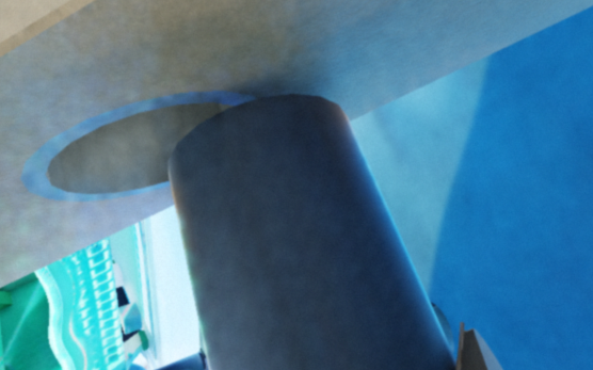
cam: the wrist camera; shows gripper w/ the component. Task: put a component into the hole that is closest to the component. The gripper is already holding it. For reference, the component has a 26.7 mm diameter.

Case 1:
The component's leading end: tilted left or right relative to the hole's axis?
right

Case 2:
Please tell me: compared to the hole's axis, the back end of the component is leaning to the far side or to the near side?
near side

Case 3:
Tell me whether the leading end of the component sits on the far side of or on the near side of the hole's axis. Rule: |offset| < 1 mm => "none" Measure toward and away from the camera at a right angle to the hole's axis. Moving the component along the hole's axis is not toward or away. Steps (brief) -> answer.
Leading end at [261, 152], hole at [157, 153]
Gap along the axis ≈ 5.5 mm
Pushed straight in, it lands at [249, 119]
Its miss has a component of 3.5 px to the near side
Scale that way ≈ 2.43 px/mm
Offset = 3.5 / 2.43 = 1.4 mm
=> near side

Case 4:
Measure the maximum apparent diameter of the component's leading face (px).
187 px

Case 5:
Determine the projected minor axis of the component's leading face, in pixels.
91 px

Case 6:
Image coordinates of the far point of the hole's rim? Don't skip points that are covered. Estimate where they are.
[174, 179]

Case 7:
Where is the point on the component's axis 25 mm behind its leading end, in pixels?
[317, 325]

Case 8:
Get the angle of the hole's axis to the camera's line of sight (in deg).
69°

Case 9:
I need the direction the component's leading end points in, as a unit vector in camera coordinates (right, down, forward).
[-0.31, -0.82, 0.48]

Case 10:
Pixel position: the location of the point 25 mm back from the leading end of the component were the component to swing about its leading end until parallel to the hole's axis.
[326, 324]

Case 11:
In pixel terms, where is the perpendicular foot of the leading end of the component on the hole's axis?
[168, 188]
